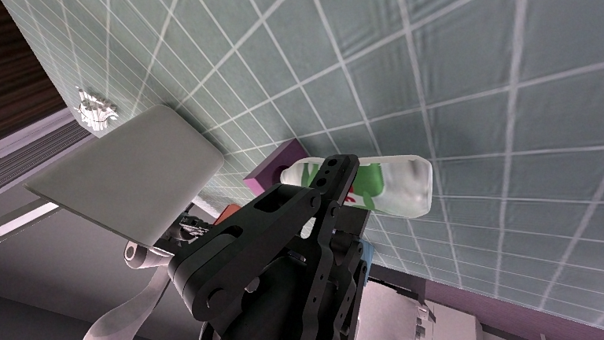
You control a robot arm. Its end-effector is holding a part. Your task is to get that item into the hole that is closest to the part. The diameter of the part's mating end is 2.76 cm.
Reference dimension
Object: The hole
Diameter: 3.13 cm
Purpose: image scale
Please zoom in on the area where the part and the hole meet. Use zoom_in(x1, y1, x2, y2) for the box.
zoom_in(230, 110, 390, 270)
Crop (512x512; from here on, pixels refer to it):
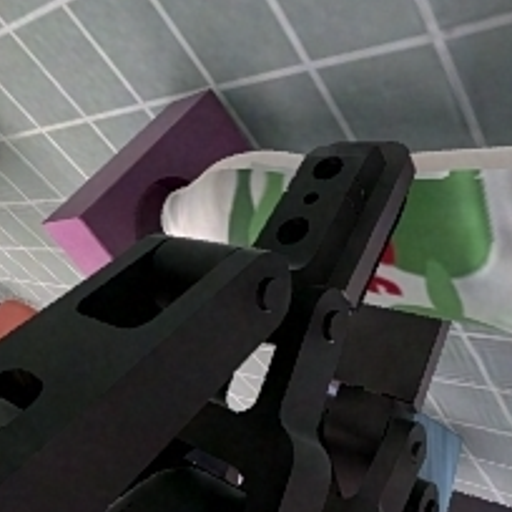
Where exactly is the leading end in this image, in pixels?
[179, 216]
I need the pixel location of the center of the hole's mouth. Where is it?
[176, 226]
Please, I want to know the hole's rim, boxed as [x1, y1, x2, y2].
[134, 176, 213, 276]
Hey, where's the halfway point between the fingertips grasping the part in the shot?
[389, 233]
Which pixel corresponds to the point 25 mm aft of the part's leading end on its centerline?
[242, 220]
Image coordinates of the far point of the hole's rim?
[213, 221]
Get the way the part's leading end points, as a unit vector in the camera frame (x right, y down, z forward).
[-0.77, -0.02, 0.64]
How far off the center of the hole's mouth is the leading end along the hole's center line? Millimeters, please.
1.7 mm
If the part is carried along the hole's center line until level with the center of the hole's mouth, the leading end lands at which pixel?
[176, 216]
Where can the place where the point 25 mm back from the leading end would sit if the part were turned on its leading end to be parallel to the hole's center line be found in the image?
[234, 209]
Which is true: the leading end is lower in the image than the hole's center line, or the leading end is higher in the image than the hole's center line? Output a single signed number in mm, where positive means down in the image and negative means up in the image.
-2.9
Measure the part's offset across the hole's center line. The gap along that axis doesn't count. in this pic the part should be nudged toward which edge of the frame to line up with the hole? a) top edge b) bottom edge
b
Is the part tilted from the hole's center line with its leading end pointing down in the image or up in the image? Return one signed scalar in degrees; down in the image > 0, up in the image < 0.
-8
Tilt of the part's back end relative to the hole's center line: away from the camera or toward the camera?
Away
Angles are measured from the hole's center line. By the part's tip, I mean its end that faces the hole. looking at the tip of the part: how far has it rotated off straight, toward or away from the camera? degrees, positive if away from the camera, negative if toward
-7°
